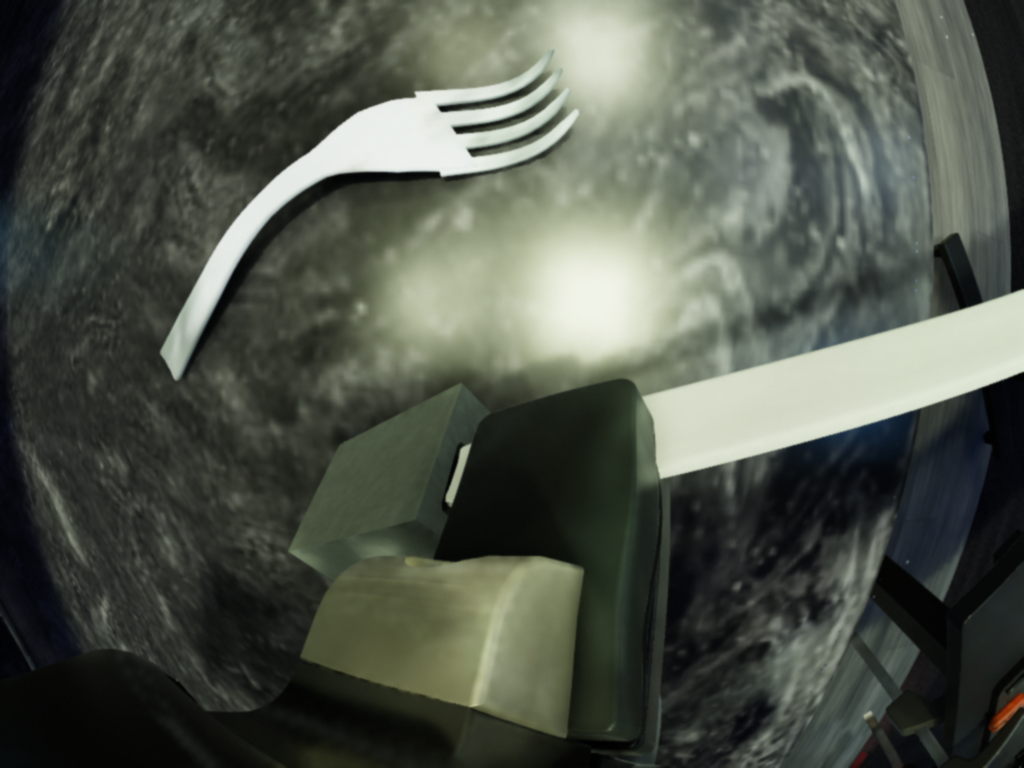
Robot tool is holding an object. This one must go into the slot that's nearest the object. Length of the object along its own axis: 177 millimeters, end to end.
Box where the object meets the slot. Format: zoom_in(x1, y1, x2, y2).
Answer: zoom_in(330, 170, 820, 660)
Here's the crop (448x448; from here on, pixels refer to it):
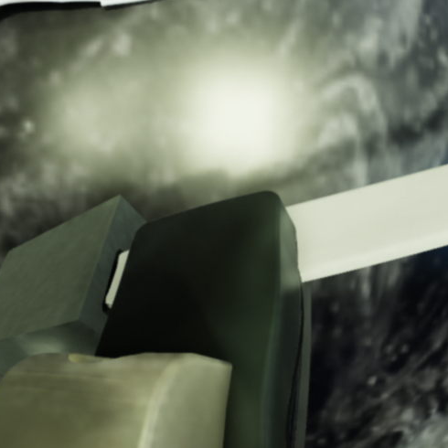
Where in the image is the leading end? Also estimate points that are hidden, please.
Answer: (118, 282)
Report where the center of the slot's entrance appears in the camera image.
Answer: (118, 283)
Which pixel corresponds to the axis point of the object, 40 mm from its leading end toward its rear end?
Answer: (386, 224)
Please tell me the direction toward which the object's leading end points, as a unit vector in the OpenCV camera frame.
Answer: [-0.85, 0.25, 0.46]
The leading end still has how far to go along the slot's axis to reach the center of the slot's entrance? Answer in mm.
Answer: 5.4 mm
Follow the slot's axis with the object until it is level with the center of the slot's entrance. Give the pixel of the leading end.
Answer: (94, 290)
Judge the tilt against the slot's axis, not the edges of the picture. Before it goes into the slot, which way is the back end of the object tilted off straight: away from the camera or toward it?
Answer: The back end is tilted 3° away from the camera.
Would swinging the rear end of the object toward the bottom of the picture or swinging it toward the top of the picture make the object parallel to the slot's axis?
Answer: Up
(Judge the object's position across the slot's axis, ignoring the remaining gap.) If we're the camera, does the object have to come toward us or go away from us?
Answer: away from us
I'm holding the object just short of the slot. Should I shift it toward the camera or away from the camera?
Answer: I should shift it away from the camera.
